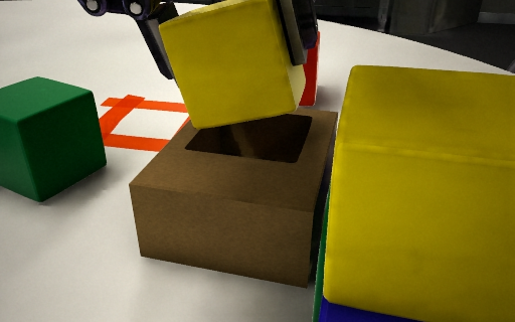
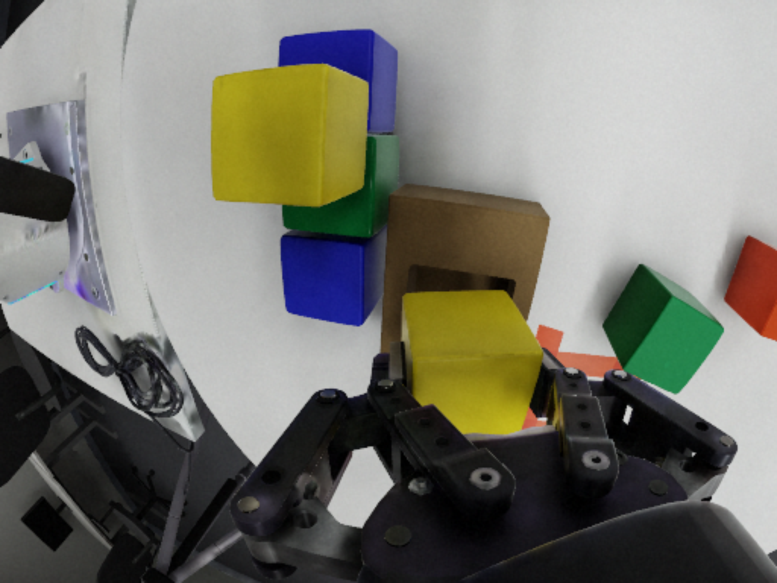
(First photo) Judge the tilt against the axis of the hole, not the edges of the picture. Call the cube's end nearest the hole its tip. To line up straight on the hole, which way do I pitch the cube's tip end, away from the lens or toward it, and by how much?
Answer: Away from the lens, 6°
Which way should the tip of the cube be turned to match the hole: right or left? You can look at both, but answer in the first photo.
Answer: Left
